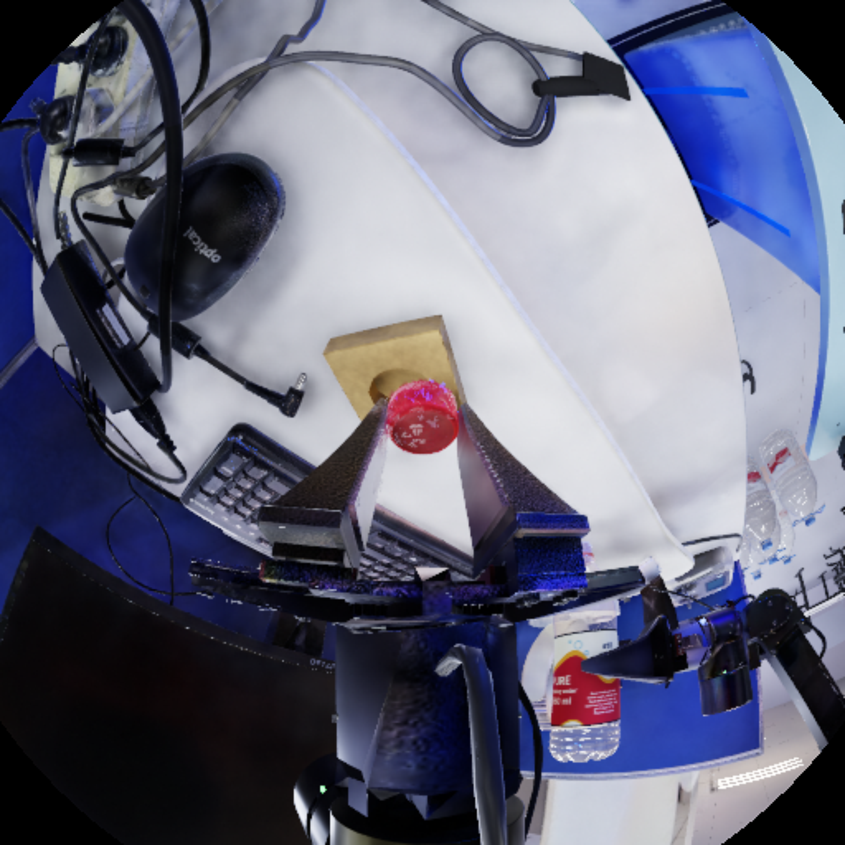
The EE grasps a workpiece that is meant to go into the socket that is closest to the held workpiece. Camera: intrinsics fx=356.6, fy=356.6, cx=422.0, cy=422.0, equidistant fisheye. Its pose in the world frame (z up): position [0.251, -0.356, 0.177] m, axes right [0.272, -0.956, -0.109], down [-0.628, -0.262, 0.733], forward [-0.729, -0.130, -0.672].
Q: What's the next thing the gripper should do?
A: Tilt the workpiece's rear end 7° to the left and 5° further from the camera, pivoting on its leading end. Shift the workpiece 10.2 mm to the left and 13.1 mm further from the camera. Then push it straight in.
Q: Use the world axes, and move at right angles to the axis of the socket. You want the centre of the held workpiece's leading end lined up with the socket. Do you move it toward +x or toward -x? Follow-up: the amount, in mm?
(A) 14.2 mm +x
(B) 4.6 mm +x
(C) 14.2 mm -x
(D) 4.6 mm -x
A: C
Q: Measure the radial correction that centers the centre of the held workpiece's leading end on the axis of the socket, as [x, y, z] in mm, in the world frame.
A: [-14.2, 8.6, 0.0]
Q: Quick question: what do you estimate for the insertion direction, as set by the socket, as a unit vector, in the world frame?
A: [0.00, 0.00, -1.00]
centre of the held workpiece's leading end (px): [421, 404]
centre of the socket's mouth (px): [402, 394]
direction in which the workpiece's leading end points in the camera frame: [-0.02, -0.69, 0.72]
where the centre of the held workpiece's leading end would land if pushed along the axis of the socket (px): [425, 379]
